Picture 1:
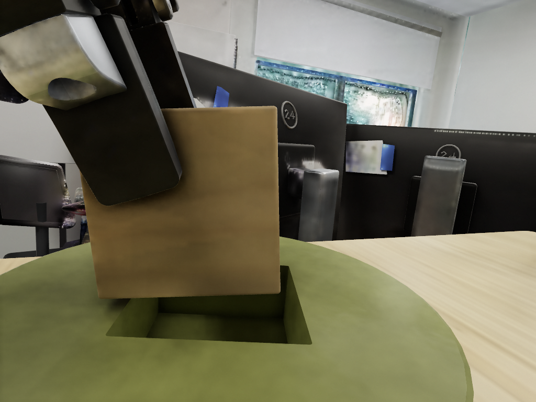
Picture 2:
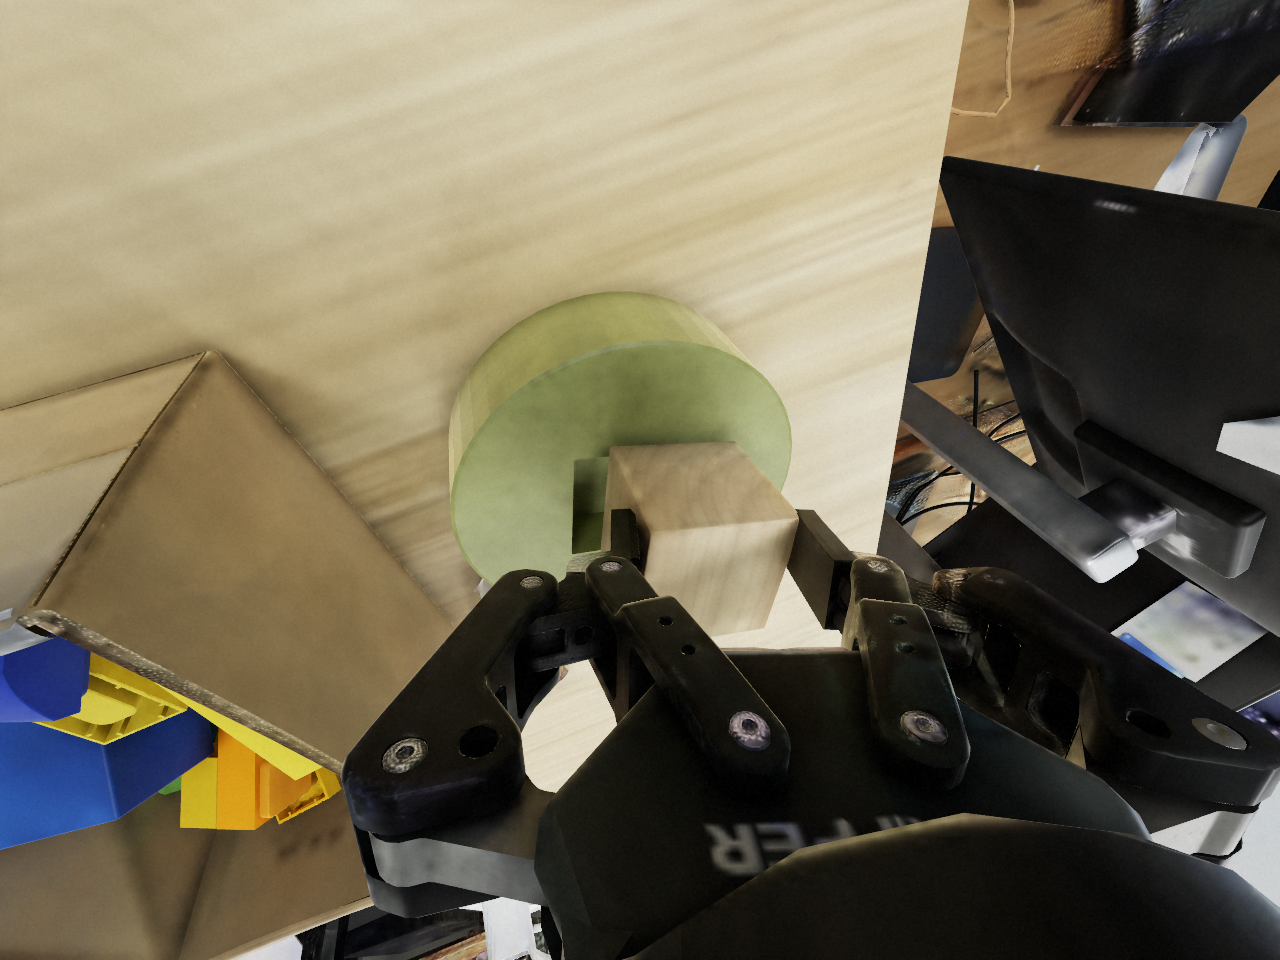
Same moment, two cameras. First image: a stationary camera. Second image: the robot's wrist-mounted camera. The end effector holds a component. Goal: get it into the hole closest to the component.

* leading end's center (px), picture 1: [204, 261]
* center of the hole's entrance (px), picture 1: [219, 292]
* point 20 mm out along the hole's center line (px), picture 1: [223, 233]
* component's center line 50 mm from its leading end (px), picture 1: [194, 115]
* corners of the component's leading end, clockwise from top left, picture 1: [155, 239], [274, 236], [280, 294], [97, 300]
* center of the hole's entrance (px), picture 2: [634, 503]
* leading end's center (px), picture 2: [665, 497]
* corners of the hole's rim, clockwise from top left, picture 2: [574, 459], [703, 447], [682, 537], [571, 554]
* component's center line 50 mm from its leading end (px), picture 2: [714, 585]
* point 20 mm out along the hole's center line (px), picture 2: [648, 537]
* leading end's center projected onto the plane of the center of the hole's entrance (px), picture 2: [661, 488]
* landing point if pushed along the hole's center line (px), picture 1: [204, 276]
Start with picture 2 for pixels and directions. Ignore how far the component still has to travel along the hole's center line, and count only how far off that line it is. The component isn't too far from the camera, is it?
No, it isn't.
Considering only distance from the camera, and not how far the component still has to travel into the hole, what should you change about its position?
Move it farther from the camera
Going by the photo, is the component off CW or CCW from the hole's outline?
It's off 2° CW.
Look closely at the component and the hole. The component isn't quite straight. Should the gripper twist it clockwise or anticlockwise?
anticlockwise
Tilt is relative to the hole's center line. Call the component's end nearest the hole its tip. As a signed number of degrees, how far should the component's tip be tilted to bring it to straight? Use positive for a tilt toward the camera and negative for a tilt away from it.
+6°
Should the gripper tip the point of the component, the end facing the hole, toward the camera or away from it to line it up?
Toward the camera
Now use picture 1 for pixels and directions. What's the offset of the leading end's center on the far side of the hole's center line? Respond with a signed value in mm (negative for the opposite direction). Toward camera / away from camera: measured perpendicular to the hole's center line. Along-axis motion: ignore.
11.3
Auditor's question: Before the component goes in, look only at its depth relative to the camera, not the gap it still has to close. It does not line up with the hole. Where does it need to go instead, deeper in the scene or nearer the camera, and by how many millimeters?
Nearer the camera, 11.3 mm
